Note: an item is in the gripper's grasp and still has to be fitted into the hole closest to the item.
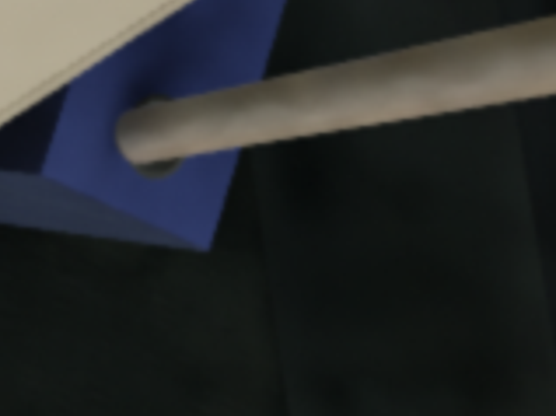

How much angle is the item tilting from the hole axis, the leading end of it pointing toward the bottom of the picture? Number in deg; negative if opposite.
+11

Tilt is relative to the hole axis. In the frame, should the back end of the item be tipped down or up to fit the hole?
down

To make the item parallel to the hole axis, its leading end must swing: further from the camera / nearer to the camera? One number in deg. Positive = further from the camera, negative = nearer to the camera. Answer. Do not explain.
+6

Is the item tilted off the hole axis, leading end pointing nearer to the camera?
Yes

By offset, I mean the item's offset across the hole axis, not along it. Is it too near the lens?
Yes

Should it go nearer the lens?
No

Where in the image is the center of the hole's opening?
[157, 136]

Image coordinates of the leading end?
[127, 138]

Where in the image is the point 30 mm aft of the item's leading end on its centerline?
[500, 65]

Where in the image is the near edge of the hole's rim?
[128, 134]

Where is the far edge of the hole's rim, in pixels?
[185, 139]

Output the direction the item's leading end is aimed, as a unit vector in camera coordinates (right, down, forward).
[-0.63, 0.17, 0.76]

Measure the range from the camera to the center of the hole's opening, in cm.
16.5 cm

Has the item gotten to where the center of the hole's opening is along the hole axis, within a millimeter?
Yes

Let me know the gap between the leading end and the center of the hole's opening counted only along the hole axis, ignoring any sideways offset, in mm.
0.4 mm

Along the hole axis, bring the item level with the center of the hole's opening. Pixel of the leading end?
[123, 137]

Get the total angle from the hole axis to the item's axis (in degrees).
13 deg
